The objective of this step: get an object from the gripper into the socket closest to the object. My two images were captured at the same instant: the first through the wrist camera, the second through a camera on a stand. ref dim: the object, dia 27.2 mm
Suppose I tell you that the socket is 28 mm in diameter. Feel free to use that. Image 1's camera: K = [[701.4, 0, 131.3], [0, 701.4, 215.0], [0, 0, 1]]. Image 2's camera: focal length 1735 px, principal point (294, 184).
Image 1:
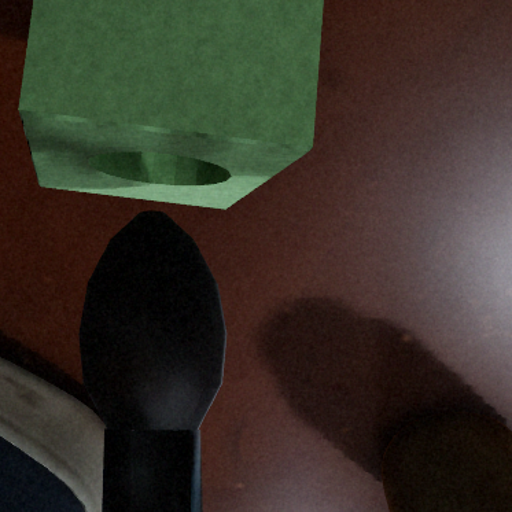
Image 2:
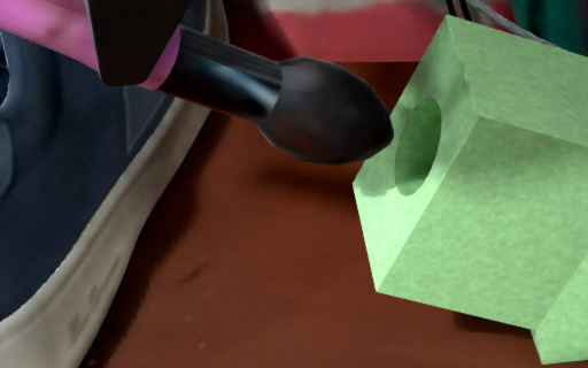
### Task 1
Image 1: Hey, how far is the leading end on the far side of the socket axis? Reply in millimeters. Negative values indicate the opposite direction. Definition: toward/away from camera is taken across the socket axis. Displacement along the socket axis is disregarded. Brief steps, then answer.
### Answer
Image 1: leading end at (152, 214), socket at (159, 170)
Image 2: leading end at (388, 137), socket at (417, 146)
Let g be the gap along the axis, d the offset away from image 1's camera, and s the offset to the right in image 1
s ≈ -0.4 mm
In image 1 it looks 8.6 mm out along the axis: 0.98 g + 0.21 d = 8.6
In image 2 it looks -0.3 mm across the axis (down is positive): 0.89 d + 0.47 s = -0.3
Solving: g = 8.8 mm, d = -0.1 mm
Final answer: -0.1
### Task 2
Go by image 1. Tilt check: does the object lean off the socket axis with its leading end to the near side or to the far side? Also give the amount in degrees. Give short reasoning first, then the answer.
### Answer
If it were straight, the object would be seen about 81° from end-on
It's seen about 74° from end-on
Its tail end leans 81 - 74 = 7° to the near side, so its leading end points to the far side
Final answer: far side, 7°
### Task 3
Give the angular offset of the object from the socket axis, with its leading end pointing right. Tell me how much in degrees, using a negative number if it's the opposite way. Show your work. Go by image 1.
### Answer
Leading end at (152, 214)
30 mm back along its center line: (152, 374)
If it were straight, that would be at (135, 372)
The difference has a component of 16.8 px right
At about 5.46 px/mm, that's 16.8 / 5.46 = 3.1 mm
Its tail end leans asin(3.1 / 30) = 6° that way, so its leading end points left
Final answer: -6
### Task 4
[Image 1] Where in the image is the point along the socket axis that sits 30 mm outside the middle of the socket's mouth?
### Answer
(142, 325)
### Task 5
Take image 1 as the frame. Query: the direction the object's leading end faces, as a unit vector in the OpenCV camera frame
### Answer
[0.01, -0.96, 0.28]
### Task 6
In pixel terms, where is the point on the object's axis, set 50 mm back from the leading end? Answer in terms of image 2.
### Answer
(230, 79)
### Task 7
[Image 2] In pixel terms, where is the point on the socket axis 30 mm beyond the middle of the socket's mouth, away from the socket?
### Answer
(316, 118)
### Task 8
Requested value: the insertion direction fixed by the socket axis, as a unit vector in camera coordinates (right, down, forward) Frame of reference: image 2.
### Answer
[0.91, 0.24, 0.33]
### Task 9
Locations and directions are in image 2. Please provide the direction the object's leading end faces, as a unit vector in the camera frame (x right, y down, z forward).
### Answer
[0.84, 0.28, 0.47]
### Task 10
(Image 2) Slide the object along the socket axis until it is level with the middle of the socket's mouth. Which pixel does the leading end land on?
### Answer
(417, 145)
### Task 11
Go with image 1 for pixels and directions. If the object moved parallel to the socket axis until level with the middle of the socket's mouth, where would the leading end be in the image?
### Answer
(156, 169)
